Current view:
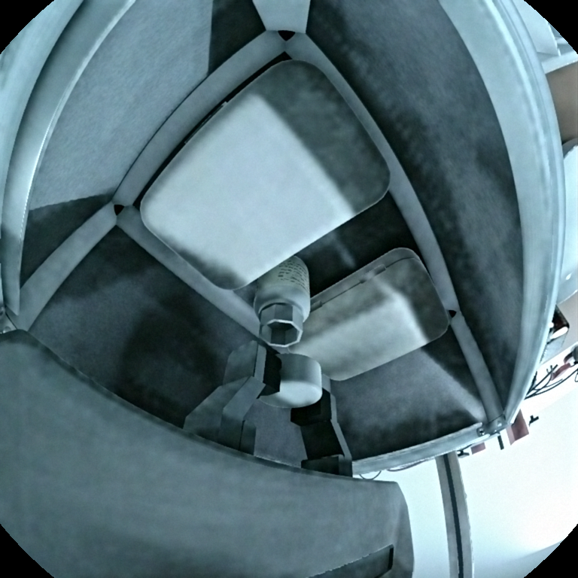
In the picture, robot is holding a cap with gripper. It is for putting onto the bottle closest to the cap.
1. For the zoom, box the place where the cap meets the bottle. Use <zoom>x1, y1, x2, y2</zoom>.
<zoom>220, 280, 370, 430</zoom>
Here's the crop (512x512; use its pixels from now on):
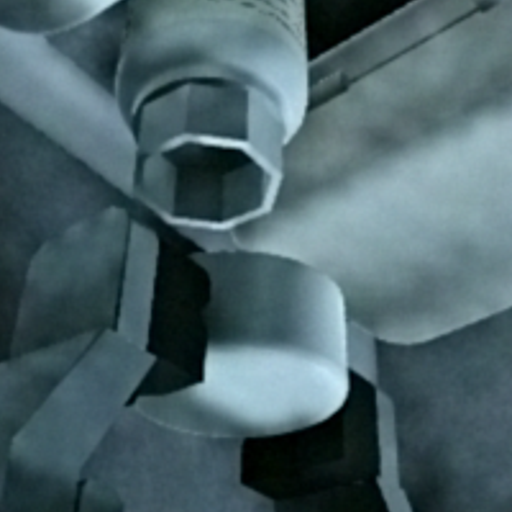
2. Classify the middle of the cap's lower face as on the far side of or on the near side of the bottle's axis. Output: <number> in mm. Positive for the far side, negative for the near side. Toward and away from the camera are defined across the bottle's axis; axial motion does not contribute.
-2
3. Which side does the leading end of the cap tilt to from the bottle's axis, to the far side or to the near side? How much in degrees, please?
0 degrees
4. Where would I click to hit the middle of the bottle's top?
(205, 184)
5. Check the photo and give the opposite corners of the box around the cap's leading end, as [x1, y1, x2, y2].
[130, 248, 343, 354]
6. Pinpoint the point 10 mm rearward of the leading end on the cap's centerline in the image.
(234, 371)
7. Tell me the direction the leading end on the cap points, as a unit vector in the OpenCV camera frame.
[0.02, -0.67, 0.74]
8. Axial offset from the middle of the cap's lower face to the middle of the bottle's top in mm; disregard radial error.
23 mm
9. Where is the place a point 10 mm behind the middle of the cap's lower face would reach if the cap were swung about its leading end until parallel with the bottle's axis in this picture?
(234, 370)
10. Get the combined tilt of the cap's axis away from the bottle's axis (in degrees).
0 degrees
